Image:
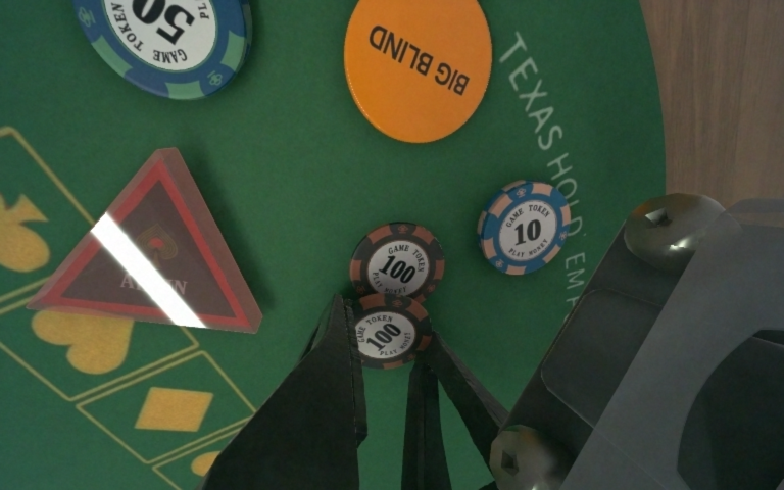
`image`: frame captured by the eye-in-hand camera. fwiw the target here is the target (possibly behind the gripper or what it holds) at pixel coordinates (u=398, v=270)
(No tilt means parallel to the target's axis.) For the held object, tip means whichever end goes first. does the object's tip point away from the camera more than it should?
no
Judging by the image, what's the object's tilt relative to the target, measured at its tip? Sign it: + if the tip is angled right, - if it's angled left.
8°
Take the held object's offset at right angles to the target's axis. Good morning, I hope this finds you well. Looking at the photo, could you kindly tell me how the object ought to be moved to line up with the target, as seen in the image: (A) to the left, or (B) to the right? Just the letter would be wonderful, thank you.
B
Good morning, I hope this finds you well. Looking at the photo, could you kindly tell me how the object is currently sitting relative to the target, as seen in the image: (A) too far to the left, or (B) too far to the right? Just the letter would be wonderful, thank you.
A
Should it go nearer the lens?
Yes
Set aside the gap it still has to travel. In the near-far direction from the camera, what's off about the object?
It's too far from the camera.
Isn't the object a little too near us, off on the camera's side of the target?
No
